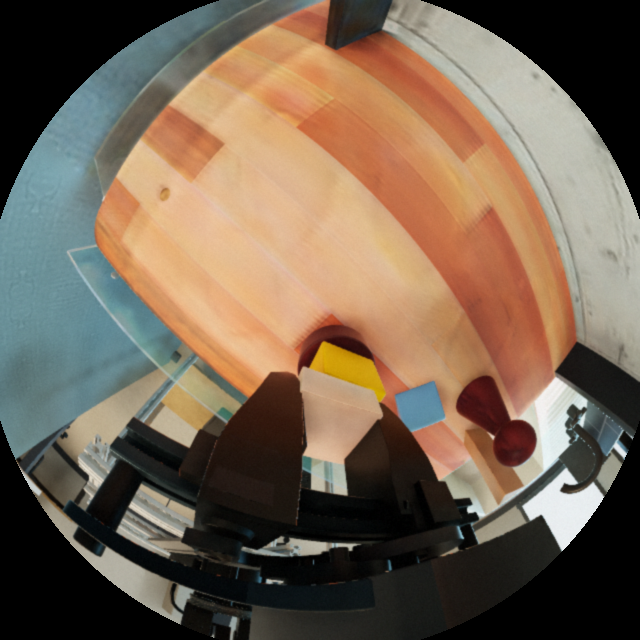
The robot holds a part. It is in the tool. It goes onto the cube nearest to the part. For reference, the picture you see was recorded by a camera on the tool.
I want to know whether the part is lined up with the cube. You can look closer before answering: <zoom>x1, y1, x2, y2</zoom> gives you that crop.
<zoom>240, 240, 450, 450</zoom>
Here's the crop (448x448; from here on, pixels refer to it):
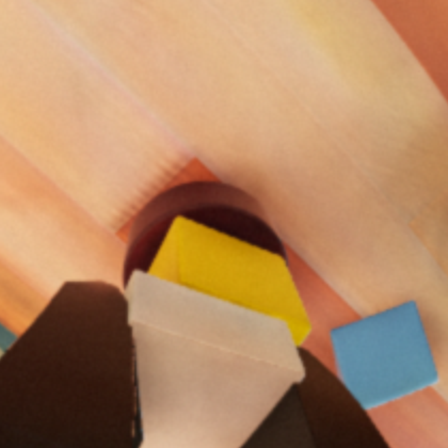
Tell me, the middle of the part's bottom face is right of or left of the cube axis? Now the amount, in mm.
6.6 mm left
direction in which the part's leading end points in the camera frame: [-0.02, -0.31, 0.95]
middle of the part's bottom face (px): x=179, y=357
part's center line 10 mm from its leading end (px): x=181, y=395
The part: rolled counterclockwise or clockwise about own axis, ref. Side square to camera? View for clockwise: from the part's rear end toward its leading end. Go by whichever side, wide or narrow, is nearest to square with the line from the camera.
clockwise
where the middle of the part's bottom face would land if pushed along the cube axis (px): x=178, y=339
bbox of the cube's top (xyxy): [119, 279, 316, 422]
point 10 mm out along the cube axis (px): x=220, y=397
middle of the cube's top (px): x=215, y=360
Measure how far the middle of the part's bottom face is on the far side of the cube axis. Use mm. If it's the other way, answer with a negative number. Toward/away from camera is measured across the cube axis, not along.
-6.1
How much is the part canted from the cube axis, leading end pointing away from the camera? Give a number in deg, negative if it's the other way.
0.9
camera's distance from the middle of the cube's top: 9.7 cm
